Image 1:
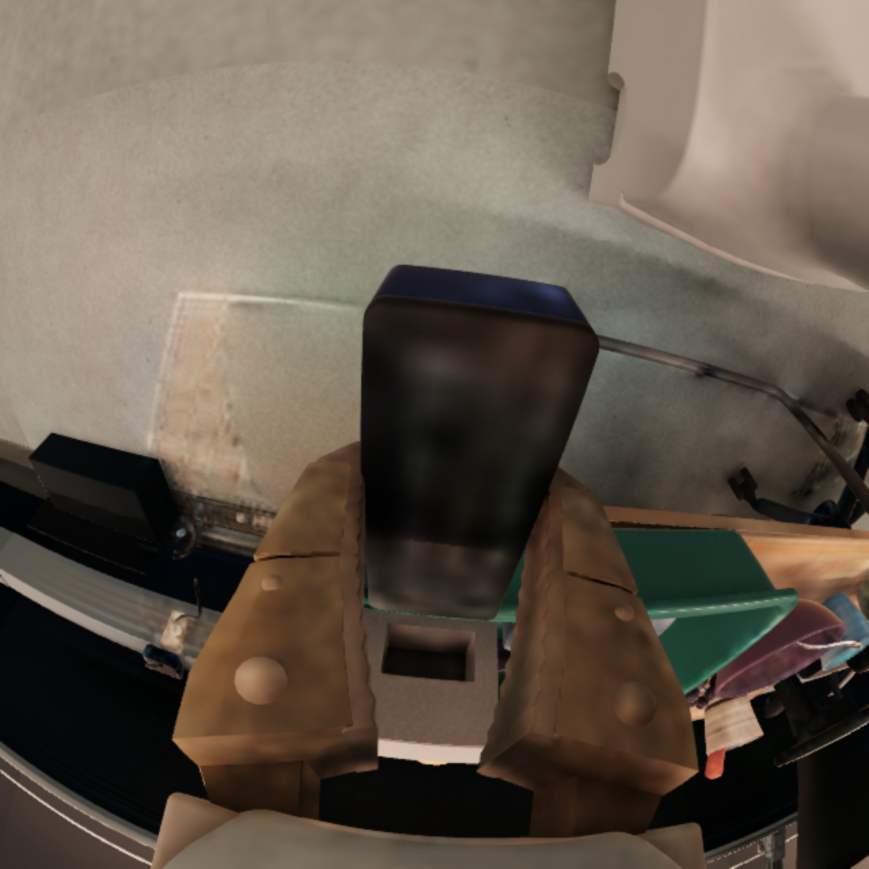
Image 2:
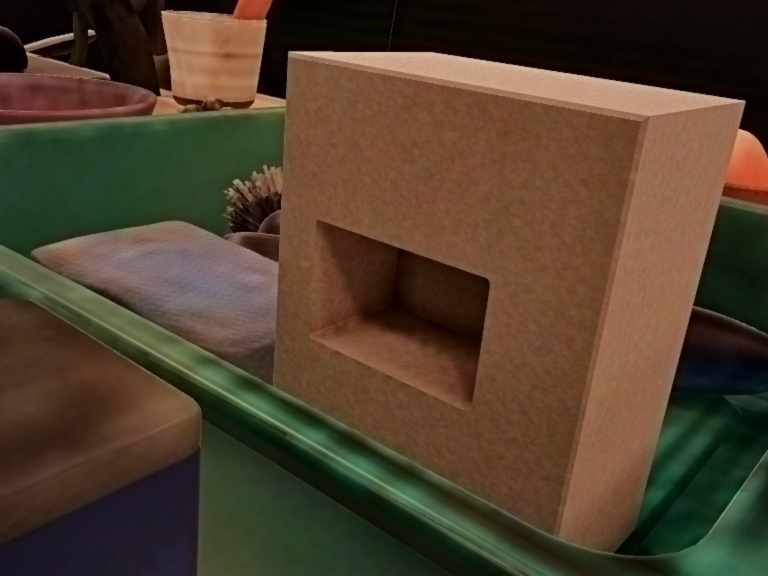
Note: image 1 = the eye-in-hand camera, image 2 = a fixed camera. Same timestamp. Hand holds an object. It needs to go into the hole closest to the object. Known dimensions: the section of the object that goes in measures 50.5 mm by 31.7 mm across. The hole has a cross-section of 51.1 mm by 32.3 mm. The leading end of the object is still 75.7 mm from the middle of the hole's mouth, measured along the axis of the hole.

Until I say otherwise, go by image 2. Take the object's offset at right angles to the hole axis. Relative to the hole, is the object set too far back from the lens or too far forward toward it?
Too far forward toward the lens, 4 mm.
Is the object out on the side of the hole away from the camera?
No
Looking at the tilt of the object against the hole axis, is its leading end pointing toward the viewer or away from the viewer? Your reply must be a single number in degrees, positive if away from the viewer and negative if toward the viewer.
0
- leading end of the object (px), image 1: (434, 584)
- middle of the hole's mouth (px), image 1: (429, 652)
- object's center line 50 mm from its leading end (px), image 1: (449, 504)
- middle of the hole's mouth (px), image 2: (389, 311)
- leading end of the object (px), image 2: (112, 432)
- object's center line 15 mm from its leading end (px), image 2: (18, 469)
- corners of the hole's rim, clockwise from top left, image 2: (316, 219), (491, 279), (470, 413), (308, 337)
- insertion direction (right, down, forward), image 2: [0.64, -0.22, 0.74]
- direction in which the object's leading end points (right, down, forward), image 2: [0.64, -0.22, 0.74]
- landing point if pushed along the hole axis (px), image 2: (405, 313)
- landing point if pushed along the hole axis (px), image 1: (421, 653)
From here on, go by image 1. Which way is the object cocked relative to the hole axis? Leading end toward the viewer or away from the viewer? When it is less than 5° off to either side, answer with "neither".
neither
